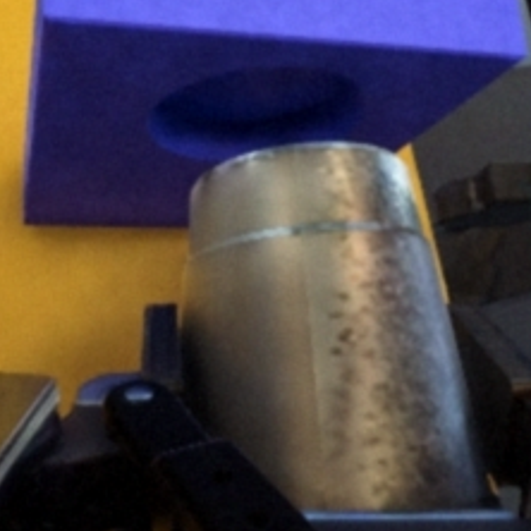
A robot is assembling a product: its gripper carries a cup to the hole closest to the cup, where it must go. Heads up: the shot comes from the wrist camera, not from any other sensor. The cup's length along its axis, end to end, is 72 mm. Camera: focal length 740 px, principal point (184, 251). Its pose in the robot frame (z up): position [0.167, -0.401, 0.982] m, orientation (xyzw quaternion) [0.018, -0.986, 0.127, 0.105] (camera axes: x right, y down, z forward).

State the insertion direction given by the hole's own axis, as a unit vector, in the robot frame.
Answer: [0.06, -1.00, 0.00]
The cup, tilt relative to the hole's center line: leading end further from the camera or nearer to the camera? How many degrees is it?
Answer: nearer, 1°
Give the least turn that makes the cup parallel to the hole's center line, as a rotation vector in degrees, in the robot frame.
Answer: [1, 0, -1]
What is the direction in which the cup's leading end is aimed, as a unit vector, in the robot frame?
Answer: [0.07, -1.00, 0.01]
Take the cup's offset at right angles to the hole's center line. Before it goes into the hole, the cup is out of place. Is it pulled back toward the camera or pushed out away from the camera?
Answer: Pulled back
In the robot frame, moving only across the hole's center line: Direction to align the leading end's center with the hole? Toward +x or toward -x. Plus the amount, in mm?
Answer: +x, 6.6 mm
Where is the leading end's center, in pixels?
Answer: (296, 180)
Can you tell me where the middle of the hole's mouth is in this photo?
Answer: (256, 121)
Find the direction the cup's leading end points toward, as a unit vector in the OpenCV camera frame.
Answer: [-0.06, -0.97, 0.23]
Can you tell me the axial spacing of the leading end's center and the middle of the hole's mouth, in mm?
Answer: 16.5 mm
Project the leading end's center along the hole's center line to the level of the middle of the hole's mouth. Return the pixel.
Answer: (290, 113)
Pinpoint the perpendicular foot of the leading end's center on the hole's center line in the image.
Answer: (261, 187)
